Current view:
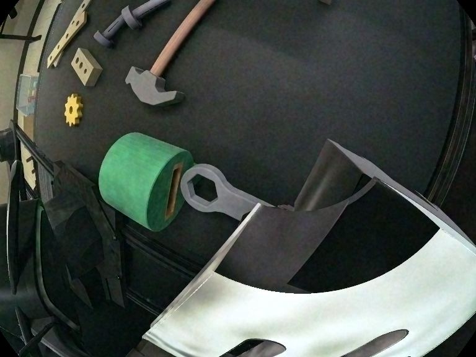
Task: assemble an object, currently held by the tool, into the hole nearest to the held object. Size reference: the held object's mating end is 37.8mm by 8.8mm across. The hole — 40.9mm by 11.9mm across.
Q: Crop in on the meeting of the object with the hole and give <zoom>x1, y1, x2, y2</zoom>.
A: <zoom>140, 120, 270, 250</zoom>
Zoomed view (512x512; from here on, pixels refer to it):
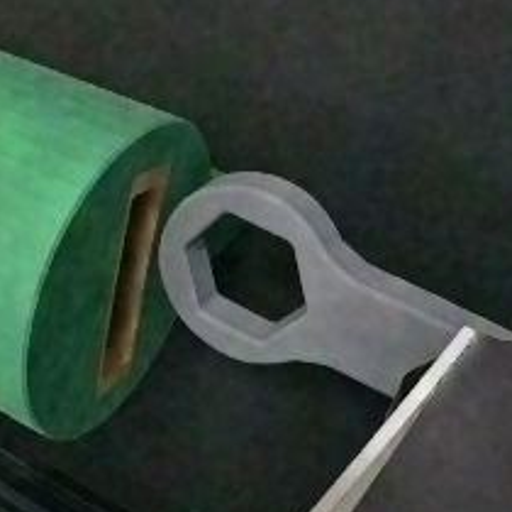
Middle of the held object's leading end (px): (170, 231)
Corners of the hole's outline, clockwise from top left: (132, 196), (165, 182), (129, 358), (100, 382)
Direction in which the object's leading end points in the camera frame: [-0.91, -0.41, 0.10]
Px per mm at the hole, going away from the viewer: 2.0
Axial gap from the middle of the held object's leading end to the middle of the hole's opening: 0.0017 m
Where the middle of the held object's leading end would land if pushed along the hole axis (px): (162, 228)

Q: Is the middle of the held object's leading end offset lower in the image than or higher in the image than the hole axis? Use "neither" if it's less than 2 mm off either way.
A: Higher

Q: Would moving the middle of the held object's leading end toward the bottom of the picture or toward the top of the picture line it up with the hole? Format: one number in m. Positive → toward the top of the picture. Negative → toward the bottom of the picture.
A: -0.0129

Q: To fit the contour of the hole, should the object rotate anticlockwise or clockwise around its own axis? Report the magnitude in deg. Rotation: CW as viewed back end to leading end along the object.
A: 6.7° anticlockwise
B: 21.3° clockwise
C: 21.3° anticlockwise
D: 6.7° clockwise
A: D

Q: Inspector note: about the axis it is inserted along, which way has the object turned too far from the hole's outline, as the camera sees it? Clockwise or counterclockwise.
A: counterclockwise

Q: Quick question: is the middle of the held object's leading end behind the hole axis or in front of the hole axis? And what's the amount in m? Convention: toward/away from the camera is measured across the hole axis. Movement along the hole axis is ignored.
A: 0.0040 m behind

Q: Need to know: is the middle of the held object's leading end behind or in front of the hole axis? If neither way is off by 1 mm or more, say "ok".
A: Behind

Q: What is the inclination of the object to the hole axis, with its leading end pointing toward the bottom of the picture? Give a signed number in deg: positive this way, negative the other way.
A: -2.8

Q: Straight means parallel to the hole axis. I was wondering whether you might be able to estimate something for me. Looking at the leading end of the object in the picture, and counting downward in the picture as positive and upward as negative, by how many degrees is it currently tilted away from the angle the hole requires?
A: -2.8°

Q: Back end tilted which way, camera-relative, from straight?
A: Away from the camera.

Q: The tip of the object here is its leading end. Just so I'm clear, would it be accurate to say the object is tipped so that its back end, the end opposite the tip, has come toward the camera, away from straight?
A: No
